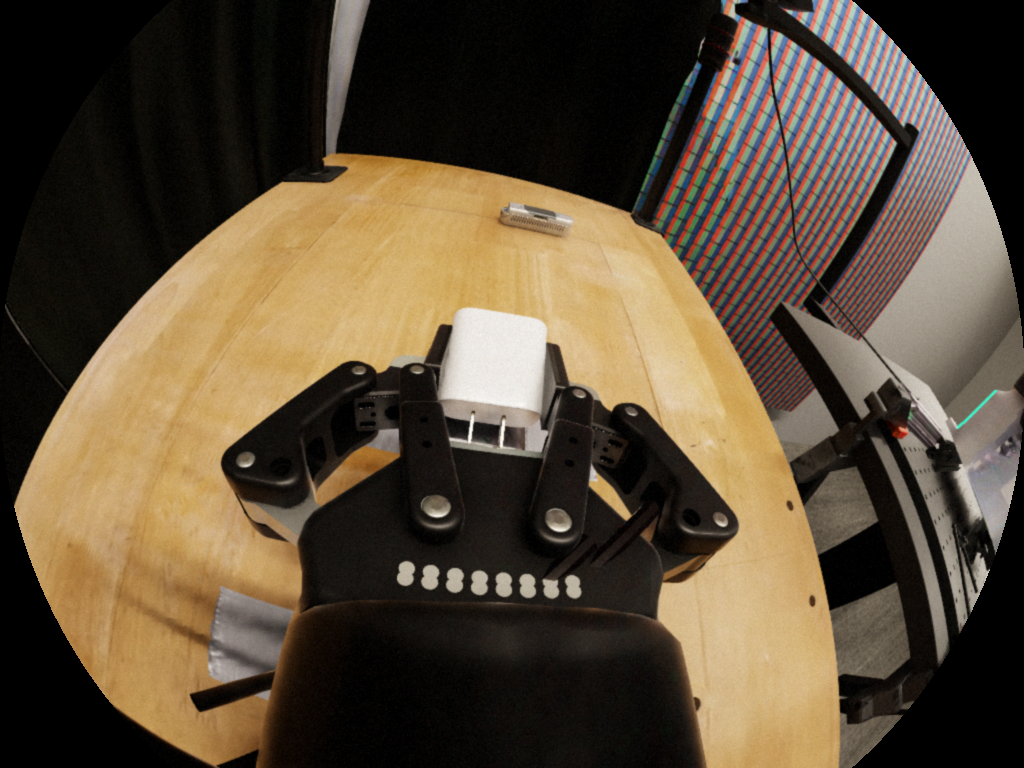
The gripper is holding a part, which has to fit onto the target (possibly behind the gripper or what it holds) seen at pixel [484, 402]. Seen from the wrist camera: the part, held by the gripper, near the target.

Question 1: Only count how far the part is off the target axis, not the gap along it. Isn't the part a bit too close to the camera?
No
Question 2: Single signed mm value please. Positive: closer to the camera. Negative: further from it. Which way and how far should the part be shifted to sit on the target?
3.9
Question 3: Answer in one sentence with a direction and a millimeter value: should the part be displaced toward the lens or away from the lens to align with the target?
It should be displaced 3.9 mm toward the lens.
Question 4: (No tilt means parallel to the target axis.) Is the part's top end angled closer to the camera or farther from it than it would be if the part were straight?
It's angled closer to the camera.
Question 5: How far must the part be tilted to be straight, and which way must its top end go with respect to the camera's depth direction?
20 degrees, top end away from the camera
